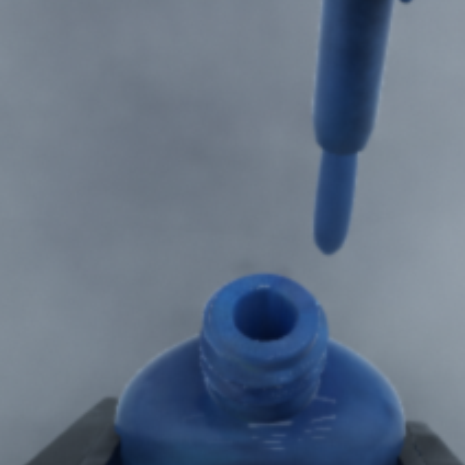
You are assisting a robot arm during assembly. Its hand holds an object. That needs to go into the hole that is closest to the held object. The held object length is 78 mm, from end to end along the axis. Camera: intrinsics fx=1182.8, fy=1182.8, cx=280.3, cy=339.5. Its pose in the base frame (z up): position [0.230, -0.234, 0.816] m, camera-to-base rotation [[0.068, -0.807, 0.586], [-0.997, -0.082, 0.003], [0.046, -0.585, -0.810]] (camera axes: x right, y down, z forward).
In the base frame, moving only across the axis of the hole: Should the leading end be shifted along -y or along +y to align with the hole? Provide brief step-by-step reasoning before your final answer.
Move right ≈ -5.2 mm, along [-0.01, -1.00, 0.00]
Move to the far side ≈ 4.8 mm, along [1.00, -0.01, 0.00]
y: -5.2 × -1.0 + 4.8 × -0.01 = 5.2 mm
Answer: +y
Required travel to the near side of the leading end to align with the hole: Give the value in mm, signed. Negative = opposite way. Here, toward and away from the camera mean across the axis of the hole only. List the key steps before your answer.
Leading end at (328, 249), hole at (264, 314)
Gap along the axis ≈ 16.1 mm
Pushed straight in, it lands at (315, 358)
Its miss has a component of 40.1 px to the near side
Scale that way ≈ 8.42 px/mm
Offset = 40.1 / 8.42 = 4.8 mm
Answer: -4.8
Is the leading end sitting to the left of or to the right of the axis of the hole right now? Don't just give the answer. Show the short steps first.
Leading end at (328, 249), hole at (264, 314)
Gap along the axis ≈ 16.1 mm
Pushed straight in, it lands at (315, 358)
Its miss has a component of 53.9 px right
Scale that way ≈ 10.42 px/mm
Offset = 53.9 / 10.42 = 5.2 mm
Answer: Right
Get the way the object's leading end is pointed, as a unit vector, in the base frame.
[0.02, 0.00, -1.00]
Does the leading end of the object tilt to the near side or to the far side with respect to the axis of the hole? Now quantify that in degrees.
1° to the far side
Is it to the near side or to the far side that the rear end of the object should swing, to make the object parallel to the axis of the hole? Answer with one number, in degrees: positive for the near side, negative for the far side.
-1
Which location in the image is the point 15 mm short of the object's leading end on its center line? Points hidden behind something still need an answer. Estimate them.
(343, 120)
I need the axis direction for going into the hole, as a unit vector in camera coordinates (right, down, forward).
[-0.05, 0.58, 0.81]
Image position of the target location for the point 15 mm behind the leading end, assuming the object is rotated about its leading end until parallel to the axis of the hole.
(344, 117)
